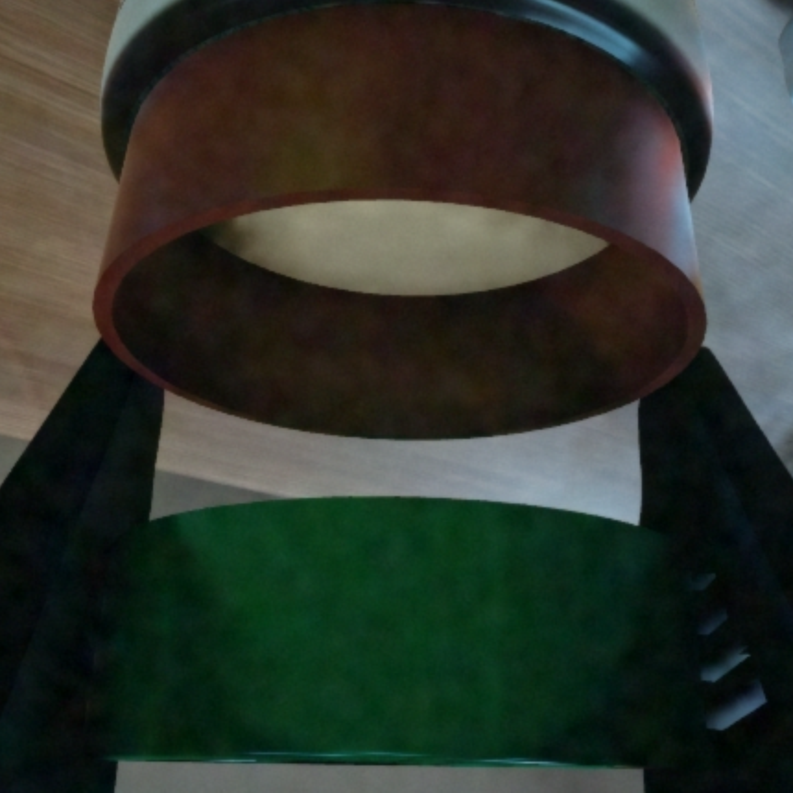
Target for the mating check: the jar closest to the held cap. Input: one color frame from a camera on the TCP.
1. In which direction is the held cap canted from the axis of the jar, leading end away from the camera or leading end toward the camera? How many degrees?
0 deg

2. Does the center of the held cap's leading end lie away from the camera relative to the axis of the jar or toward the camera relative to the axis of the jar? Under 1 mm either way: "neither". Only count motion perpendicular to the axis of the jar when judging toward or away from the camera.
away

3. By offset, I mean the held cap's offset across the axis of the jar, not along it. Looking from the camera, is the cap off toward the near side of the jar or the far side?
Far side

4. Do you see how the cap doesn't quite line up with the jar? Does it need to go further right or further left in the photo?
It needs to go further left.
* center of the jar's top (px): (401, 348)
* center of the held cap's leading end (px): (401, 565)
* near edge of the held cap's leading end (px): (405, 495)
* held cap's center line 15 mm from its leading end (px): (398, 707)
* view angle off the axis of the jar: 67 deg
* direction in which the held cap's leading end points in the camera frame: [0.01, -0.85, 0.52]

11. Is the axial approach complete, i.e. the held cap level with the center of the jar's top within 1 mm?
no
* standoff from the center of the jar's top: 14.6 mm
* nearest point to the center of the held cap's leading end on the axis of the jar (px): (396, 497)
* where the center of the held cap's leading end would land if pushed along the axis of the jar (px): (405, 446)
